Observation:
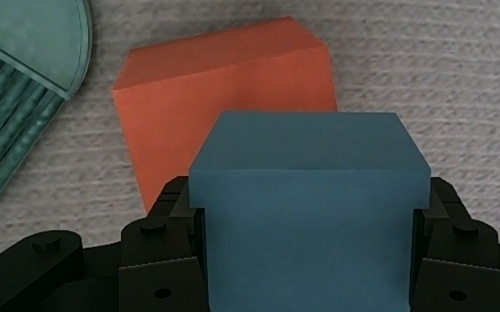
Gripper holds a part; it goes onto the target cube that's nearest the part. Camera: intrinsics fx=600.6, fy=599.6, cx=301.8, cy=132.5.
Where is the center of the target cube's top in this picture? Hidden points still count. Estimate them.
(243, 166)
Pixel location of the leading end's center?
(308, 193)
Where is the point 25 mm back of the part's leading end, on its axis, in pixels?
(308, 228)
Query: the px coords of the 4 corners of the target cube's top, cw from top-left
(109, 90), (328, 45), (357, 231), (164, 279)
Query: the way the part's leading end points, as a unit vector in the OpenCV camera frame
[0.01, -0.26, 0.96]
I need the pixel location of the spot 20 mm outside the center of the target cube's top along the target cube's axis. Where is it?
(249, 190)
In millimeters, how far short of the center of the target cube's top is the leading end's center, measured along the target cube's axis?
27.2 mm
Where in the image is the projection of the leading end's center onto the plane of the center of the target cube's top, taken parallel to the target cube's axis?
(292, 161)
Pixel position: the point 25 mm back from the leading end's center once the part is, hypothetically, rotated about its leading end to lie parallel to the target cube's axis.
(327, 232)
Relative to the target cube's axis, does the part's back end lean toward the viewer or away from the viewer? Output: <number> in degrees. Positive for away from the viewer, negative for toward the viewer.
-7
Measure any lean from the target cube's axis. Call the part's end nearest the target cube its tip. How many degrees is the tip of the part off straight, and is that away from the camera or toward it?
7°, away from the camera
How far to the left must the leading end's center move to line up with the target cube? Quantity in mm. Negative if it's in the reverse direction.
+16.0
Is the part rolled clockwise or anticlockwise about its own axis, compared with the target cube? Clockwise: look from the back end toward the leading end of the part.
clockwise
